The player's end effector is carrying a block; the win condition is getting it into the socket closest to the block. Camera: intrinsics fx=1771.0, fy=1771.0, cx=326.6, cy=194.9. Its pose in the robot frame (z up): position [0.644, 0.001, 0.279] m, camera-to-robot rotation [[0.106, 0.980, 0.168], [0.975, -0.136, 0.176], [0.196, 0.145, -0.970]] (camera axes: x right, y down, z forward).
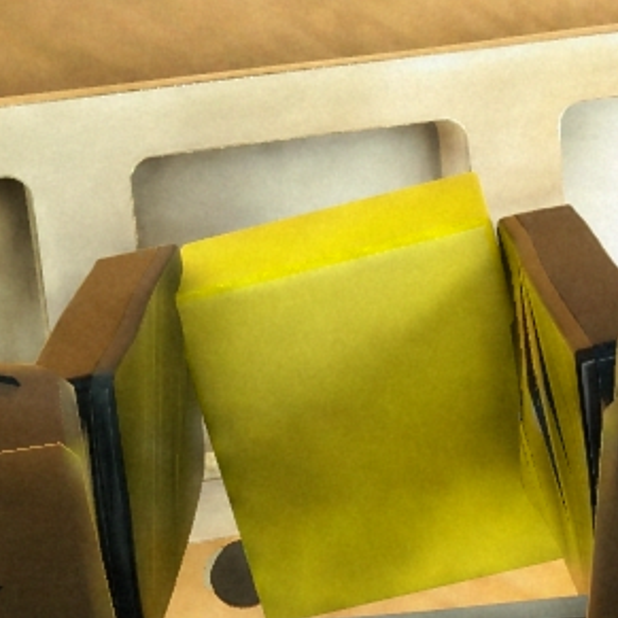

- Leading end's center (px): [372, 365]
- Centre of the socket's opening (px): [315, 300]
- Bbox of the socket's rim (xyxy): [125, 114, 493, 485]
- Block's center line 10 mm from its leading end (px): [375, 407]
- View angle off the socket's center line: 16°
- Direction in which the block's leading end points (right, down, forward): [0.00, -0.28, 0.96]
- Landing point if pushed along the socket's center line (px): [296, 283]
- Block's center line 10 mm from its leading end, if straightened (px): [397, 392]
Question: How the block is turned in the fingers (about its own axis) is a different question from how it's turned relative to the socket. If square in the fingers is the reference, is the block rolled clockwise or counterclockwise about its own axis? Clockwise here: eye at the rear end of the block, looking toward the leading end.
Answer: Counterclockwise
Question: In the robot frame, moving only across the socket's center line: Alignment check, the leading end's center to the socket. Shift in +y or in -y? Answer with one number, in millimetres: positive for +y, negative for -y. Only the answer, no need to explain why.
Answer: 2
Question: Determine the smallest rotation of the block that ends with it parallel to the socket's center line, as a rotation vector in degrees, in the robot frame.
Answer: [-12, -7, 0]
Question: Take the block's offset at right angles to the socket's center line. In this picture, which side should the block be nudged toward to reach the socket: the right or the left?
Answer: It should be nudged toward the right.
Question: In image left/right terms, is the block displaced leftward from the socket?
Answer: Yes
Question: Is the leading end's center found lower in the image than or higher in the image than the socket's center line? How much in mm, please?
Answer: 2 mm higher
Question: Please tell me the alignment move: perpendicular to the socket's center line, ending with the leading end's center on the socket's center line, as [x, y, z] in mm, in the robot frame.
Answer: [2.2, 2.0, 0.0]
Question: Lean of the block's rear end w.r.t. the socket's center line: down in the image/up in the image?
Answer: Down
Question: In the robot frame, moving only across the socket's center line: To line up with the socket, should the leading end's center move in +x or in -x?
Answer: +x
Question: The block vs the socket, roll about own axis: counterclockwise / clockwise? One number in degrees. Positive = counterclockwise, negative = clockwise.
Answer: 10
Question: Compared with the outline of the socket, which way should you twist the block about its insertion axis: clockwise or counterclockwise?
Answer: Twist it clockwise.
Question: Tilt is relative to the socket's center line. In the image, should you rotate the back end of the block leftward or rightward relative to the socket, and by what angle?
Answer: Rightward, 11°
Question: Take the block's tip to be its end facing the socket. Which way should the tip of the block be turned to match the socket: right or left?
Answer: Left
